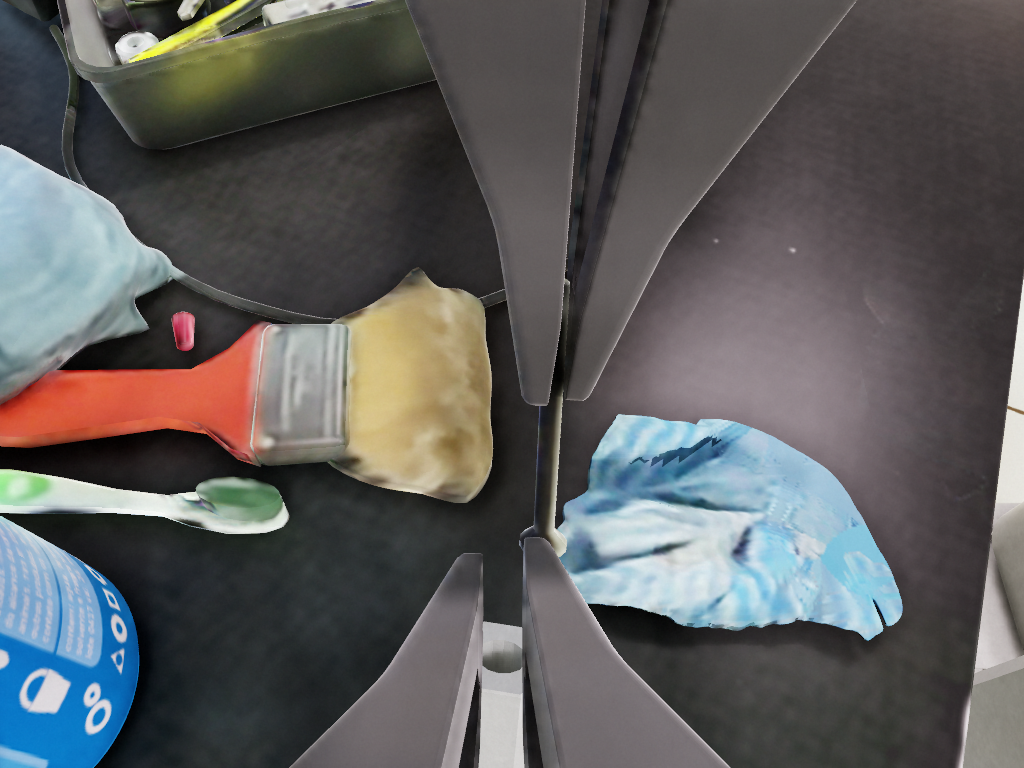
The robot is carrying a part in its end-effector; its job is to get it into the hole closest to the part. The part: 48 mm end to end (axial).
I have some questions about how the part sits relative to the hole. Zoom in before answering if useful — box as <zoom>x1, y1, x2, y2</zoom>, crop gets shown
<zoom>280, 298, 750, 768</zoom>
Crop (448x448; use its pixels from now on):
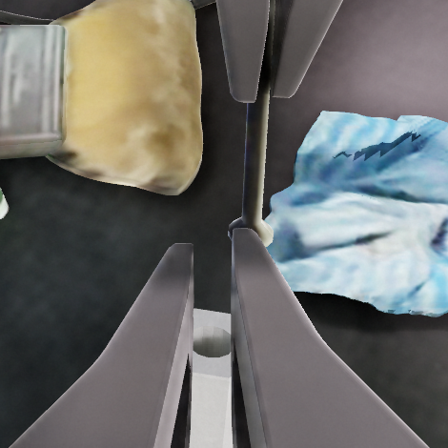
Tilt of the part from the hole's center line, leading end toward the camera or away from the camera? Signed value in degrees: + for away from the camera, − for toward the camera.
1
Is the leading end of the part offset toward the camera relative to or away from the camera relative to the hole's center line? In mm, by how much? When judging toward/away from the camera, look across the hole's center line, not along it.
toward, 2 mm
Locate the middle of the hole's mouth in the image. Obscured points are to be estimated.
[211, 341]
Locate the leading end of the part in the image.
[250, 237]
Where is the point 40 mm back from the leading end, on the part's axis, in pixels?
[271, 32]
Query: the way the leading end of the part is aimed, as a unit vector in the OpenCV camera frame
[-0.06, 0.88, 0.48]
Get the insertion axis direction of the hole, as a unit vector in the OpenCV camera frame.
[-0.07, 0.88, 0.46]
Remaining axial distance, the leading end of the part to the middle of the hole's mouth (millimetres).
28 mm
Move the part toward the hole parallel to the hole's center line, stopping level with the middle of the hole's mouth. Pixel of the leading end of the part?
[237, 352]
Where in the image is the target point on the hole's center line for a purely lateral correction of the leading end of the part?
[221, 226]
